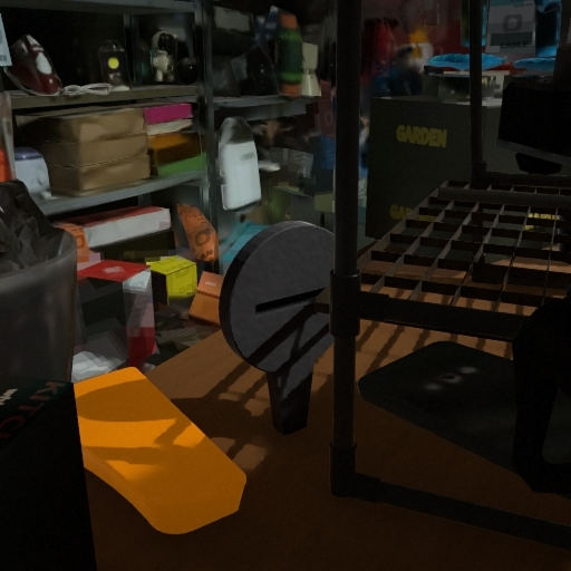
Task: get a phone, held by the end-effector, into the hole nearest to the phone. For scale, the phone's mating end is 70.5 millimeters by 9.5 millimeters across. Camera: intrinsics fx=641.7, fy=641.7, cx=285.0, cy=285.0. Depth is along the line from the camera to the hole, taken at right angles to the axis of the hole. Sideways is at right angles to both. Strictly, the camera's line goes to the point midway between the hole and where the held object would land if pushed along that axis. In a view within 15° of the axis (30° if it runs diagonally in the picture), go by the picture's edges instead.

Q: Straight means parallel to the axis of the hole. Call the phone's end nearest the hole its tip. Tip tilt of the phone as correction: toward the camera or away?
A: As correction, the tip should be tilted 7° toward the camera.
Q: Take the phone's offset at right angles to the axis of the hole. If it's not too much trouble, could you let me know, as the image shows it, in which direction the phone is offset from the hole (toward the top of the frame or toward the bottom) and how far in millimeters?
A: Toward the bottom of the frame, 7.0 mm
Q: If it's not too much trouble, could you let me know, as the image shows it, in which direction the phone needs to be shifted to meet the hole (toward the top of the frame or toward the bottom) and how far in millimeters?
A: Toward the top of the frame, 7.0 mm
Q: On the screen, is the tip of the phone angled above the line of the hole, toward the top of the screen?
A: No
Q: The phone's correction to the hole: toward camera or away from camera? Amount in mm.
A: Away from camera, 13.2 mm.
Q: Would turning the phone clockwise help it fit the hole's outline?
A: Yes.
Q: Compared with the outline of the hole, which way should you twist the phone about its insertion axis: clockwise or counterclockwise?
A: Twist it clockwise.
